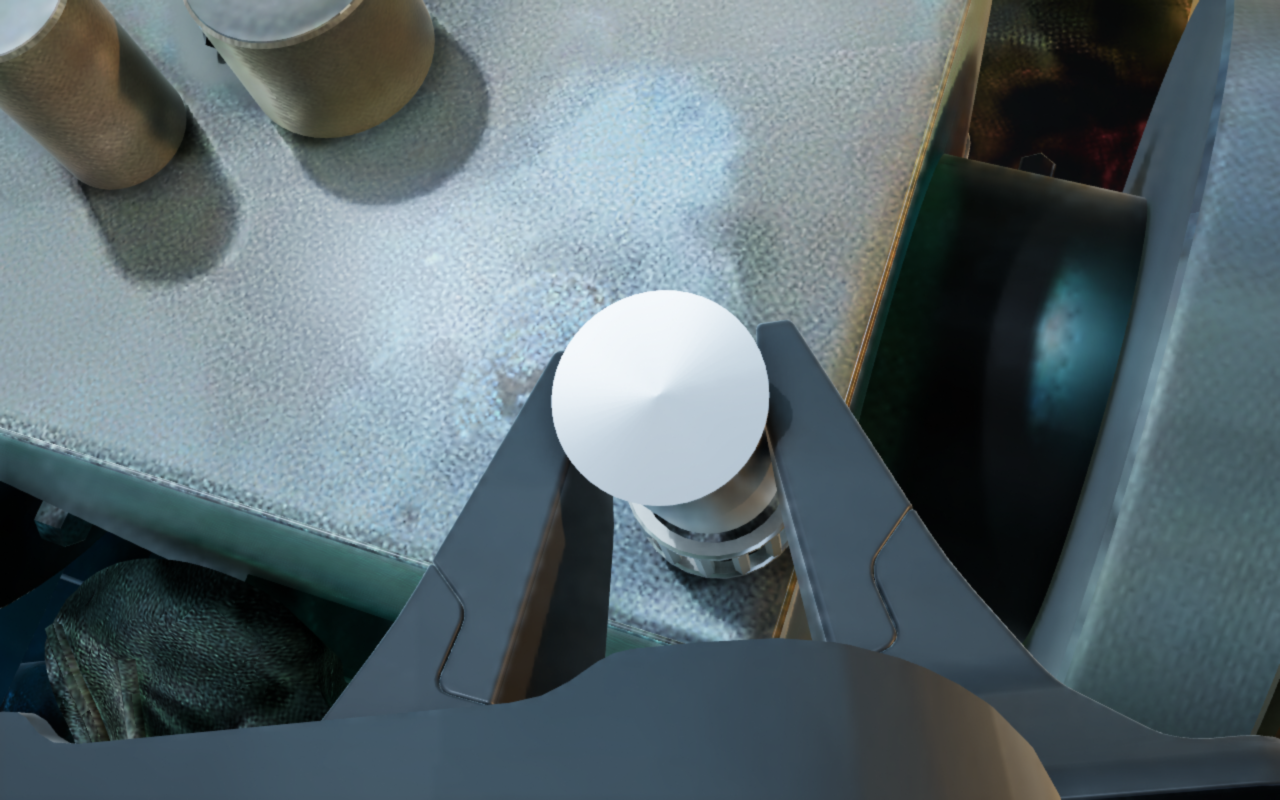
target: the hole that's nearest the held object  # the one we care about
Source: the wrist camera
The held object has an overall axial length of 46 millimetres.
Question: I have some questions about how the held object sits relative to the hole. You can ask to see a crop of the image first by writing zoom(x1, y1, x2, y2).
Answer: zoom(500, 150, 950, 600)
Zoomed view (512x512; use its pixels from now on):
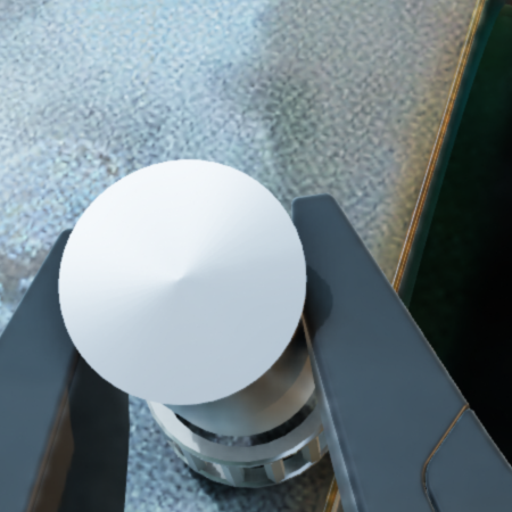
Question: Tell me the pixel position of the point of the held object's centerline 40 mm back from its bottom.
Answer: (190, 291)
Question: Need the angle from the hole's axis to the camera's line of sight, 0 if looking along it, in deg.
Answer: 17 degrees
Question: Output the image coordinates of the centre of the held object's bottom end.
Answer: (238, 351)
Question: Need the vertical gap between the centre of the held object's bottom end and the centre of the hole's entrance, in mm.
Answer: 6 mm
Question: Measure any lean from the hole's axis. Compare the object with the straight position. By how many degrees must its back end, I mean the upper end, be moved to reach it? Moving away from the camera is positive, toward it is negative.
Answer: +8°
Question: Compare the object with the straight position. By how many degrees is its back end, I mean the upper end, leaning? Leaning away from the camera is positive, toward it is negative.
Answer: -8°
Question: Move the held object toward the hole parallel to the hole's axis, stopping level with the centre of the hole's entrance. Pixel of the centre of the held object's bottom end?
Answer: (242, 365)
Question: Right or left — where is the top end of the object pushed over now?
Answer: It is pushed over to the left.
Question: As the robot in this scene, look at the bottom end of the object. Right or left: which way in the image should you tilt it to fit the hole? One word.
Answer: left
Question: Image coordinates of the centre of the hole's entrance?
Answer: (242, 363)
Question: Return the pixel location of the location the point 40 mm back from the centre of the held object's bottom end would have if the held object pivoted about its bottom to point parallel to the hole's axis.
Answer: (199, 223)
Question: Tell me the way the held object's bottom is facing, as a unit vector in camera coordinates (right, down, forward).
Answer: [0.16, 0.18, 0.97]
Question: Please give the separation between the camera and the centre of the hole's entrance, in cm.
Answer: 18.2 cm
